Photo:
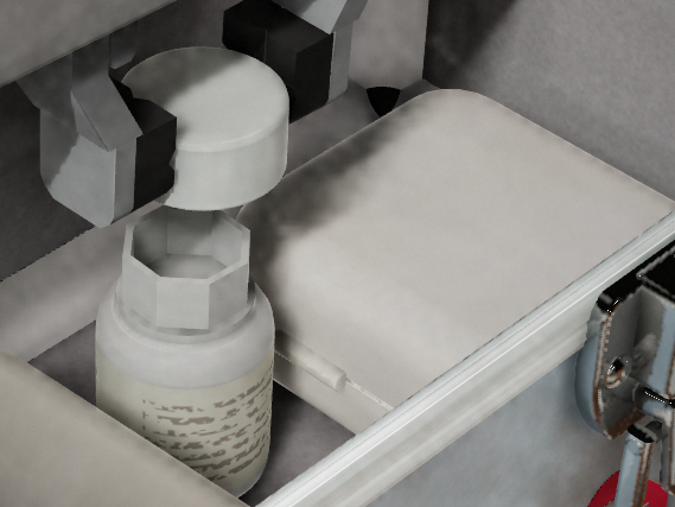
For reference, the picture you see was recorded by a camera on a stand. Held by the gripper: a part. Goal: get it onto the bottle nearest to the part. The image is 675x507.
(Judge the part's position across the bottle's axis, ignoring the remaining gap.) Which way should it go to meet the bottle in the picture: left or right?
Left
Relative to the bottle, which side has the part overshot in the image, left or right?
Right
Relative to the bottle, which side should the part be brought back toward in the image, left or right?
Left
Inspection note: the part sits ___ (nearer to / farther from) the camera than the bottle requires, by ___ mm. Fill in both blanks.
Nearer to, 5 mm
